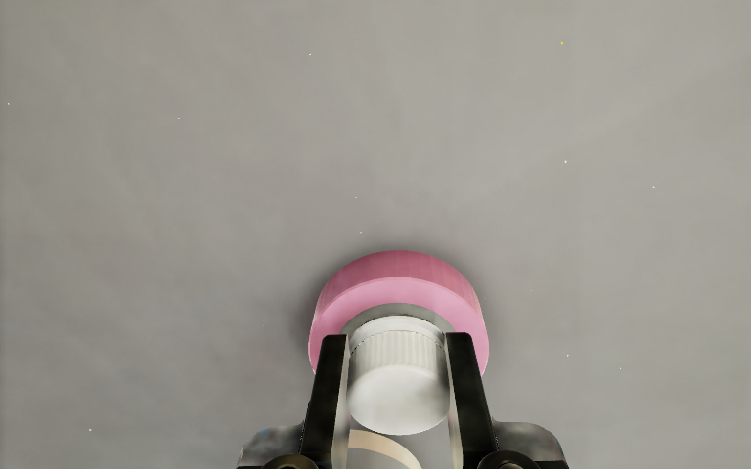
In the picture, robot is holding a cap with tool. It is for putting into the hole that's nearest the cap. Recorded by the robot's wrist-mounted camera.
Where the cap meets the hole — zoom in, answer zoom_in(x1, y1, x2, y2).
zoom_in(280, 240, 490, 450)
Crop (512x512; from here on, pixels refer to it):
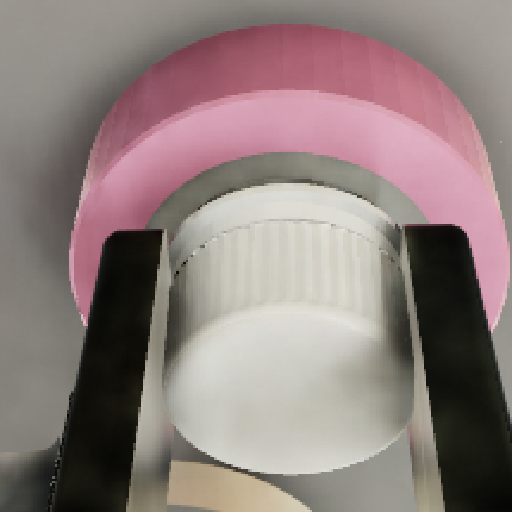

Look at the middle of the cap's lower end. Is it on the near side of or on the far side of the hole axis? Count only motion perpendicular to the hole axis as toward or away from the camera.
Near side

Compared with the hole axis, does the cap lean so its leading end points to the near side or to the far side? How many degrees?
Near side, 8°

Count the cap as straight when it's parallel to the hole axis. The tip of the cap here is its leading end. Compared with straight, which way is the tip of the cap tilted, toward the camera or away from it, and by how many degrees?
Toward the camera, 8°
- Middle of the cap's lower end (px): (288, 273)
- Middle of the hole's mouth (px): (288, 279)
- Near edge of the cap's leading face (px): (287, 179)
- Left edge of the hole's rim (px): (163, 279)
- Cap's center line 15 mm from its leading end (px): (291, 389)
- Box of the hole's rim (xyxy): [163, 177, 413, 373]
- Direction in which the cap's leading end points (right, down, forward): [0.02, -0.57, 0.82]
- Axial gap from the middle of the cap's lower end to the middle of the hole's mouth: 9.8 mm
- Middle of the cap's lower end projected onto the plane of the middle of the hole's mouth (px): (287, 217)
